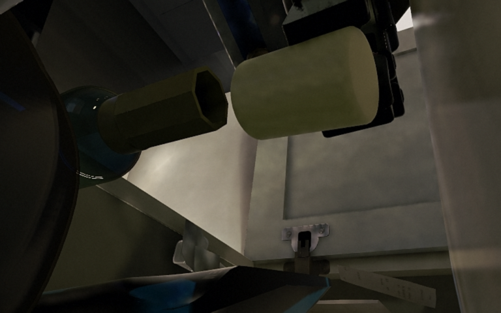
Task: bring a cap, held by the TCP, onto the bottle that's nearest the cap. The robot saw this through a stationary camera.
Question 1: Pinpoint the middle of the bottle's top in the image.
(211, 97)
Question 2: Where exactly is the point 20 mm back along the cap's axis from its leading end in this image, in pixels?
(313, 88)
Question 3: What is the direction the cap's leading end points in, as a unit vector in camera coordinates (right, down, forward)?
[-0.81, 0.09, 0.58]
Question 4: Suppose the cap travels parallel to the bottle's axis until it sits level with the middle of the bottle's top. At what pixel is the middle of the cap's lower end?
(221, 110)
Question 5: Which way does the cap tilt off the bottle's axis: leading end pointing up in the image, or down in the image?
up
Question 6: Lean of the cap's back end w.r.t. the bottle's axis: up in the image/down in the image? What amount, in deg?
3° down
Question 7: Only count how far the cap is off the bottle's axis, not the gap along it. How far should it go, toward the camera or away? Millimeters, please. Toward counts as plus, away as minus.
+4 mm
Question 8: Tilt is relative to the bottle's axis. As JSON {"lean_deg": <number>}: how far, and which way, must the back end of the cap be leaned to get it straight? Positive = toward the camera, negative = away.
{"lean_deg": -11}
